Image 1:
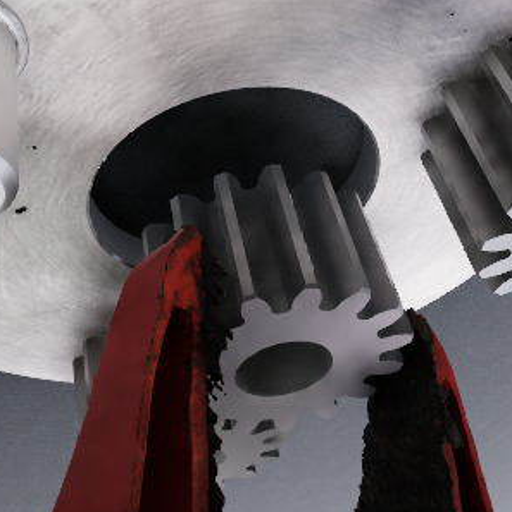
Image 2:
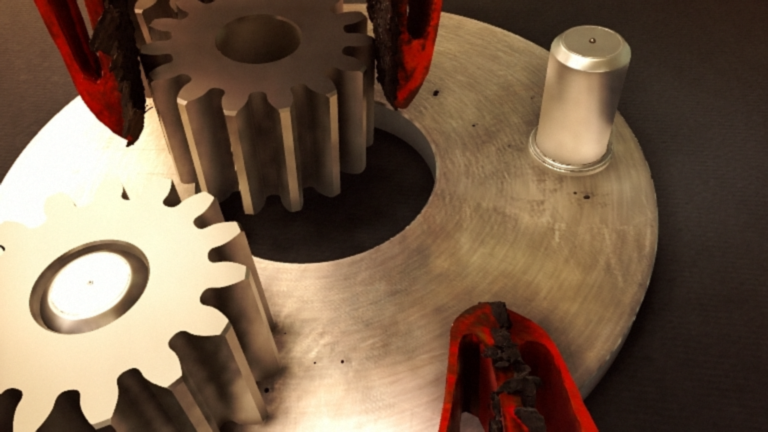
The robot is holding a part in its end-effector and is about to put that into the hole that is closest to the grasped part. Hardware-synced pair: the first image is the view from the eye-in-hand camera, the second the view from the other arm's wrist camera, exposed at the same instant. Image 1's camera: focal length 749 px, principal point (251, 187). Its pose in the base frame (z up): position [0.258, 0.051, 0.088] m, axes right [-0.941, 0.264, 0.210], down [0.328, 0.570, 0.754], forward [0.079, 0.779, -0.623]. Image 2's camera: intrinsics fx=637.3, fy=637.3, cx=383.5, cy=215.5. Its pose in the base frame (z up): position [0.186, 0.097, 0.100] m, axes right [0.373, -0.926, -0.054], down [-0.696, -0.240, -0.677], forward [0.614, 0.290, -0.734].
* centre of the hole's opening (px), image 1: (237, 198)
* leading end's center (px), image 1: (254, 248)
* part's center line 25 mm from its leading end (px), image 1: (283, 368)
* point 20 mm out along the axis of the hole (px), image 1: (262, 294)
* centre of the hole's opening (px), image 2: (316, 168)
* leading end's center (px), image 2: (273, 140)
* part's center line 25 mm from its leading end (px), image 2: (259, 39)
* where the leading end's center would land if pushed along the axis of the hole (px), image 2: (276, 156)
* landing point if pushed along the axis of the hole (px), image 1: (248, 229)

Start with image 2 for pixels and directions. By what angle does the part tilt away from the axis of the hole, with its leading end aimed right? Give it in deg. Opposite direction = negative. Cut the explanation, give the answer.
-4.2

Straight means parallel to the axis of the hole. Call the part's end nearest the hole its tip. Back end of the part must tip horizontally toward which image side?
Left

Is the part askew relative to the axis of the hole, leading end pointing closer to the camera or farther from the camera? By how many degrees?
farther, 2.9°

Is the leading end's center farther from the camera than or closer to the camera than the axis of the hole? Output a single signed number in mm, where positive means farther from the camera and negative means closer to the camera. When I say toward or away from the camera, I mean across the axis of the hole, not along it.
6.4

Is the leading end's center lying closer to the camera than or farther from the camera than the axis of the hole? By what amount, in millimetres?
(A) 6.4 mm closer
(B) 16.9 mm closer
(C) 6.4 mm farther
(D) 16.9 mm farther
C
